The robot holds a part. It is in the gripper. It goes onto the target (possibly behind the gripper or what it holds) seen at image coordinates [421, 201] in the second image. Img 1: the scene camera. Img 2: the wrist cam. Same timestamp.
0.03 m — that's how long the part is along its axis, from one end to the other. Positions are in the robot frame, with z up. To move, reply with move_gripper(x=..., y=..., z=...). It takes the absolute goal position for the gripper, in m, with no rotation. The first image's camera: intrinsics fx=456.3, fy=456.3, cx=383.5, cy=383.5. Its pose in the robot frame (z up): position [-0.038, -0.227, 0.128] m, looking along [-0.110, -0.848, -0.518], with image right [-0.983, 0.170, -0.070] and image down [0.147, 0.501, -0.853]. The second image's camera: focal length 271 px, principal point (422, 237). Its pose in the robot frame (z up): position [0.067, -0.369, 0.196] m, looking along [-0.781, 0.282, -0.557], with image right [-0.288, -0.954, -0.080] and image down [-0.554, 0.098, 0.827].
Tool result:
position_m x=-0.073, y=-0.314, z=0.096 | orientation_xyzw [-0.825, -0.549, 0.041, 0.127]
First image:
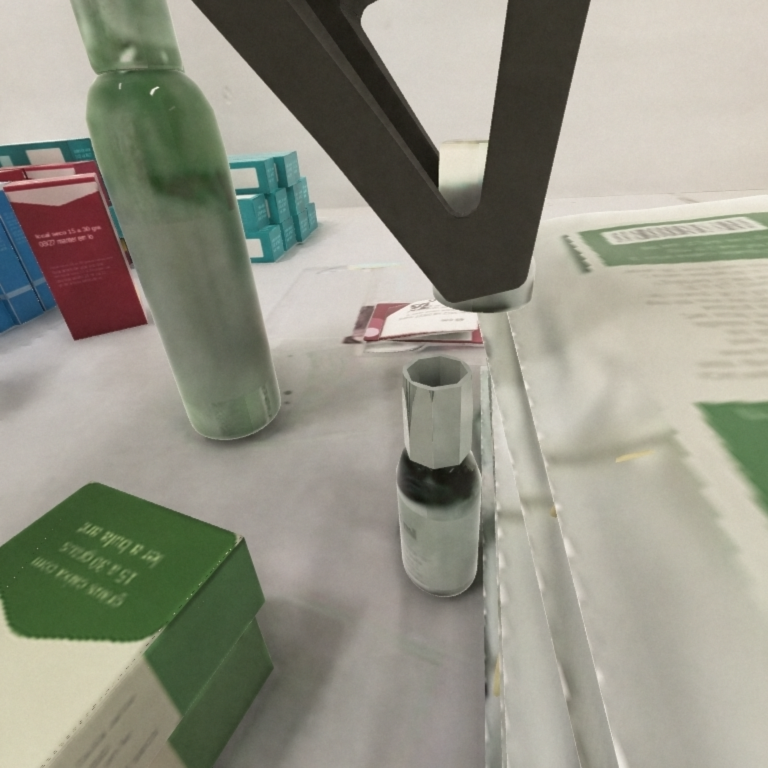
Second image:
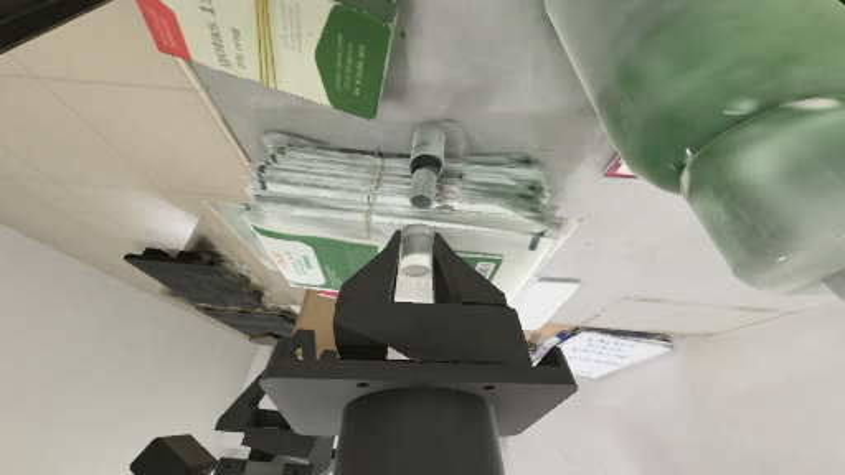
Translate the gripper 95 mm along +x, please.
move_gripper(x=0.022, y=-0.314, z=0.096)
